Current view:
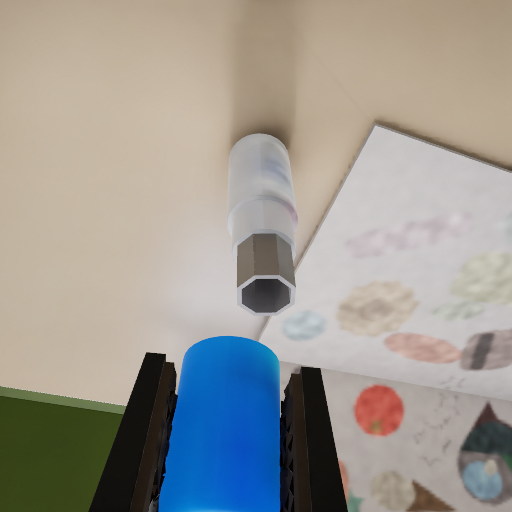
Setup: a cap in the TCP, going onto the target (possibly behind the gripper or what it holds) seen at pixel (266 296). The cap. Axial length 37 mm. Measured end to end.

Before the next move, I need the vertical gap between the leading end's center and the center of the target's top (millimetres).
29
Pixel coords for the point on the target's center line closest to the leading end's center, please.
[270, 377]
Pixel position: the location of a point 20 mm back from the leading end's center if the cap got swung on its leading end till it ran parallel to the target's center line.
[230, 441]
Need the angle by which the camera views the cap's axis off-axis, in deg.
57
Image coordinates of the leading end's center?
[231, 364]
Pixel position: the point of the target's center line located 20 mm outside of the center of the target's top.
[269, 350]
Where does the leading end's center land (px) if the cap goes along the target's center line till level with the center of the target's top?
[233, 282]
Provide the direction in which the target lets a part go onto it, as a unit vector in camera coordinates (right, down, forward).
[-0.02, -0.67, 0.75]
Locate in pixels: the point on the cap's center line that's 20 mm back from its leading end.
[224, 442]
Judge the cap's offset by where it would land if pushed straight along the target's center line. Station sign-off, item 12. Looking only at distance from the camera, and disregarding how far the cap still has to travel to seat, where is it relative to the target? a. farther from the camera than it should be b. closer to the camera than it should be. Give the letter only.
b
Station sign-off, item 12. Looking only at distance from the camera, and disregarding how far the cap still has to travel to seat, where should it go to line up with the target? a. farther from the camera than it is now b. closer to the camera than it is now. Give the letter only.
a
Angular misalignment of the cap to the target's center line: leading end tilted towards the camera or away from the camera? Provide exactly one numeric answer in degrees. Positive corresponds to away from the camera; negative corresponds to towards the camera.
-2
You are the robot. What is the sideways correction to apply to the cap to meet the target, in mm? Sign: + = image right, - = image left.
+10 mm
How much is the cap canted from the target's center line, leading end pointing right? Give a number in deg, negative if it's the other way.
3
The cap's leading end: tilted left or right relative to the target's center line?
Right
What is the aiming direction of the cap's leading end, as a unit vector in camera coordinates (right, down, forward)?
[0.03, -0.69, 0.72]
